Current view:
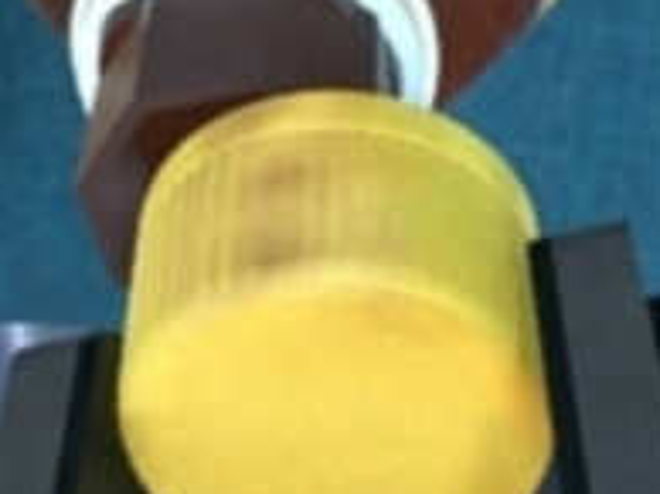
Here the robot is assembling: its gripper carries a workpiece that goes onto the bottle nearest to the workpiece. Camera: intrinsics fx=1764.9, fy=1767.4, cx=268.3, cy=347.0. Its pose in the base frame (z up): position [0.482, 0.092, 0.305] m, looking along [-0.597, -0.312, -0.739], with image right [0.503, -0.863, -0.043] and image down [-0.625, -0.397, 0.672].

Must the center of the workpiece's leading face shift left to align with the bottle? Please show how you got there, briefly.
Leading end at [334, 259], bottle at [239, 210]
Gap along the axis ≈ 3.2 mm
Pushed straight on, it lands at [334, 231]
Its miss has a component of 96.3 px right
Scale that way ≈ 13.48 px/mm
Offset = 96.3 / 13.48 = 7.1 mm
So: yes
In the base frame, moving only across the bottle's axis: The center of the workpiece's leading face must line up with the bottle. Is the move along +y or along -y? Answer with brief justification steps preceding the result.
Move right ≈ -7.1 mm, along [0.47, -0.88, 0.00]
Move to the far side ≈ -1.5 mm, along [-0.88, -0.47, 0.00]
y: -7.1 × -0.88 + -1.5 × -0.47 = 7.0 mm
So: +y
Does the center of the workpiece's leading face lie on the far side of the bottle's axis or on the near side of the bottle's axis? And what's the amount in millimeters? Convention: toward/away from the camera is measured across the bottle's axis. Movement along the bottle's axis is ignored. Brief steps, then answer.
Leading end at [334, 259], bottle at [239, 210]
Gap along the axis ≈ 3.2 mm
Pushed straight on, it lands at [334, 231]
Its miss has a component of 16.1 px to the far side
Scale that way ≈ 10.62 px/mm
Offset = 16.1 / 10.62 = 1.5 mm
So: far side, 1.5 mm
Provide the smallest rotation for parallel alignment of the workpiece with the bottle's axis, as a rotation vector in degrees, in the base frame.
[0, 0, 0]
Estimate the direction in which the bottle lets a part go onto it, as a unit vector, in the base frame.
[0.00, 0.00, -1.00]
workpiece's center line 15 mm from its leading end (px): [331, 402]
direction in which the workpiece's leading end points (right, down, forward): [0.04, -0.68, 0.74]
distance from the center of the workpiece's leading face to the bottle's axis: 7.3 mm
